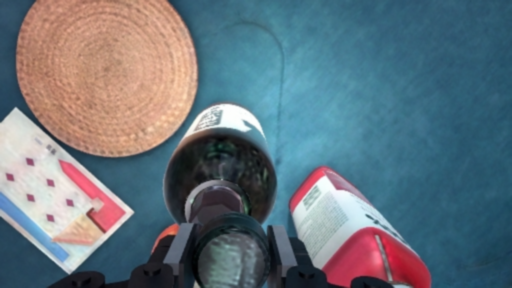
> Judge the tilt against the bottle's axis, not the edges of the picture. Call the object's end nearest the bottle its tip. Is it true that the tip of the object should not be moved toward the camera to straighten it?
No

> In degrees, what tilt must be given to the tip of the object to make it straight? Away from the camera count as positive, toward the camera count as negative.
-7°

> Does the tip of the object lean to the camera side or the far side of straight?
It leans to the far side, by 7°.

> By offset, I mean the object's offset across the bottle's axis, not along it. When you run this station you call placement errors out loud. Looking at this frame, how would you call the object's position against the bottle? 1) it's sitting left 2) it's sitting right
2

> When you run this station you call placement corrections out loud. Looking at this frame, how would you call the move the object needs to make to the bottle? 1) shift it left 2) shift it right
1

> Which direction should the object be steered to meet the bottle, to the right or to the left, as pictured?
It should be steered to the left.

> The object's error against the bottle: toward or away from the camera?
Away
